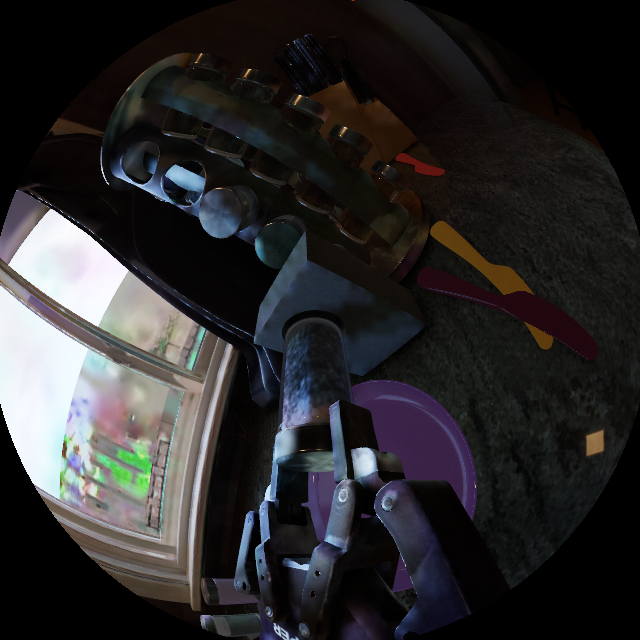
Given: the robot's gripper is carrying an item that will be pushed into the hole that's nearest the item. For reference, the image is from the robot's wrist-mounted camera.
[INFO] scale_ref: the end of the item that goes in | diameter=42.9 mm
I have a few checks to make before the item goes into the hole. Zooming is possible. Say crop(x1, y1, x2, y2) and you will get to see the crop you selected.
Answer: crop(190, 270, 440, 520)
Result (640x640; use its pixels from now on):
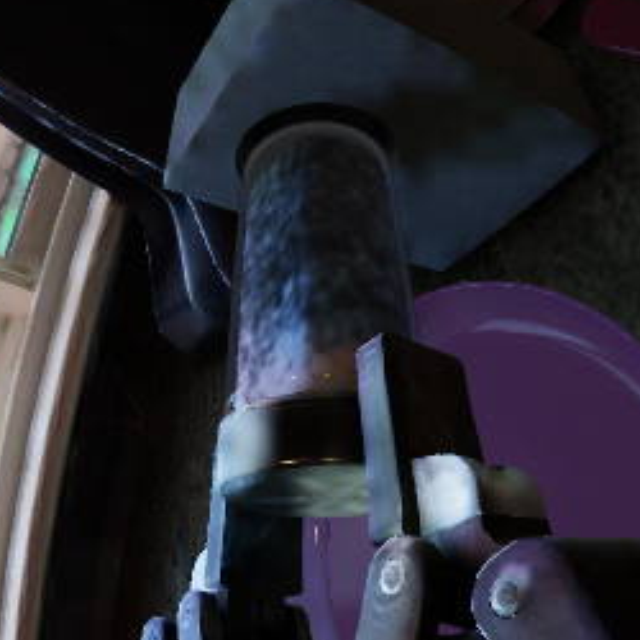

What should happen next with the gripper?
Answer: Tilt the item's rear end 6° further from the camera, pivoting on its leading end. Then guide it straight in.
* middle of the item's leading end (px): [317, 173]
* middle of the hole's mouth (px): [317, 163]
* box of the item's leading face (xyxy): [245, 117, 388, 221]
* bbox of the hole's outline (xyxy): [235, 102, 398, 211]
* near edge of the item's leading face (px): [313, 117]
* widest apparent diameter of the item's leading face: 143 px
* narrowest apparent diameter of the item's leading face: 103 px
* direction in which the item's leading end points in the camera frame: [-0.05, -0.63, 0.77]
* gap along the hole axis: 4.3 mm
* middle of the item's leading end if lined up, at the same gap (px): [318, 174]
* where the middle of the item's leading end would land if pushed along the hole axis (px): [316, 162]
